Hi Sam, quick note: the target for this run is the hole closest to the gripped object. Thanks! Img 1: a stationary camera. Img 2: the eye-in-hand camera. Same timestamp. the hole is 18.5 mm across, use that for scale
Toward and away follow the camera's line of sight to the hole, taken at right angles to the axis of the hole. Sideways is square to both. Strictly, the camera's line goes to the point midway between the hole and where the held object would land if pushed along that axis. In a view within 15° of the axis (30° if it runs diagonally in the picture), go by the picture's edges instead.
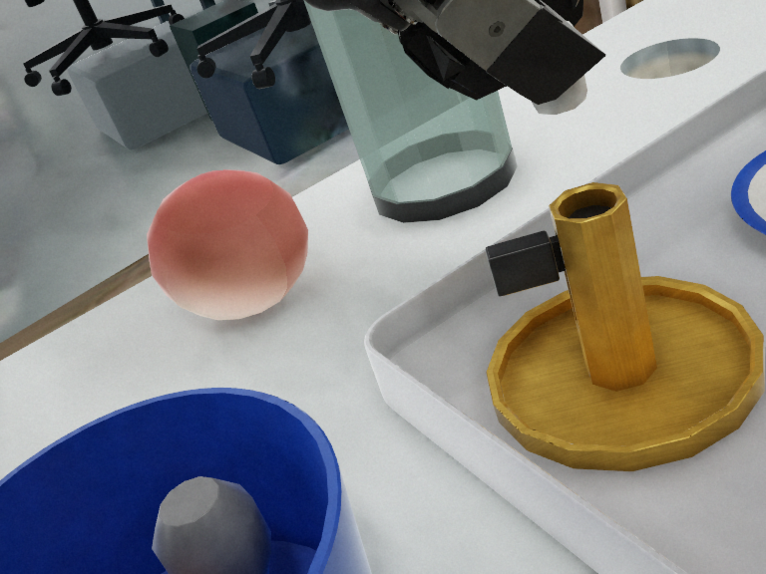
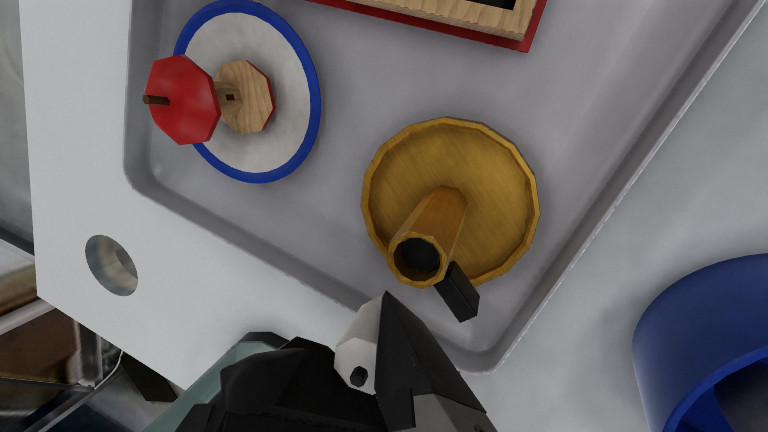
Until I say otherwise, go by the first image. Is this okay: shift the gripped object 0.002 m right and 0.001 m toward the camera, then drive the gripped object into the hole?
Yes. It's already straight, so go ahead.
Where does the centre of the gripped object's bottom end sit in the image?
(560,103)
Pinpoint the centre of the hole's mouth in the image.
(587,201)
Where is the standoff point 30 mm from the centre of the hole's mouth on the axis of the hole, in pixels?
(569,115)
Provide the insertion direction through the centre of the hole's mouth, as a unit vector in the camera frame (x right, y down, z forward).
[0.30, 0.81, 0.51]
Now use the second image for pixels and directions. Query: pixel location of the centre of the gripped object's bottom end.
(388,316)
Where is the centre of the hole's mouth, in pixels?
(415,261)
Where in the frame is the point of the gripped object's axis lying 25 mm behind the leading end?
(359,375)
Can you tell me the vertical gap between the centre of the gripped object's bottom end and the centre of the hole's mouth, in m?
0.034 m
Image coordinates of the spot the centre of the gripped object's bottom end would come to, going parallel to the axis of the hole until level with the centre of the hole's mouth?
(415,266)
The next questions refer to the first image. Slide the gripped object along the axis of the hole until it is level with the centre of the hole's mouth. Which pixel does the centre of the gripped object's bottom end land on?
(580,200)
